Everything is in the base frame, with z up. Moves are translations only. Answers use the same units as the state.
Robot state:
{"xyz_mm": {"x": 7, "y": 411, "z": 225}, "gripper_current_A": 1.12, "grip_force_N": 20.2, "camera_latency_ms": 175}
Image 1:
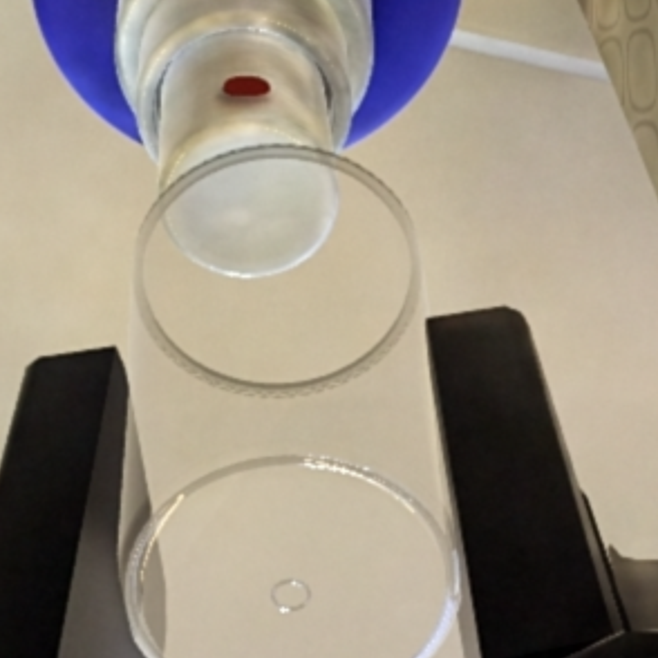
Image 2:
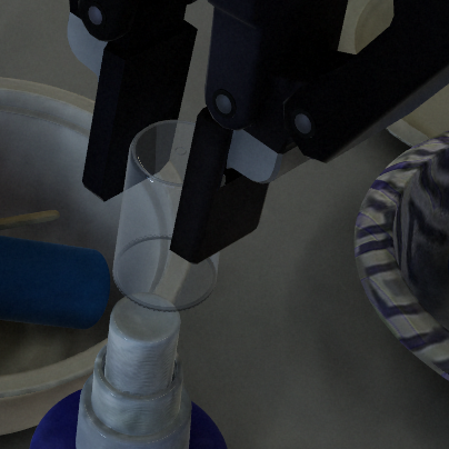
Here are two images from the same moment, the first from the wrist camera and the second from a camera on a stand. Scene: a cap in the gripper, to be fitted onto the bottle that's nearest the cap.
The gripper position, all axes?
{"x": 7, "y": 411, "z": 225}
